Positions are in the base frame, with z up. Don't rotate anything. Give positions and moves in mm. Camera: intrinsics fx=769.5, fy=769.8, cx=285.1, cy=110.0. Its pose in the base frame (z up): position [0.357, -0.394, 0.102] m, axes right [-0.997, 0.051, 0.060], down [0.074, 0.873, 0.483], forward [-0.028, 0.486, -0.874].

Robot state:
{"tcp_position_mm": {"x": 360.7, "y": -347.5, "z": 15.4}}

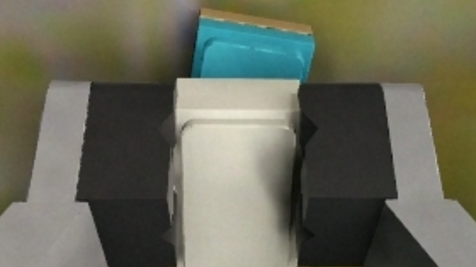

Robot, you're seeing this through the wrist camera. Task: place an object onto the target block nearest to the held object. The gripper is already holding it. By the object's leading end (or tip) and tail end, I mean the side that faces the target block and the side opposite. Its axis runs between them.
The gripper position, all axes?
{"x": 360.7, "y": -347.5, "z": 15.4}

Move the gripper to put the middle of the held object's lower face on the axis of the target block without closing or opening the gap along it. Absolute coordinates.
{"x": 360.6, "y": -347.5, "z": 15.4}
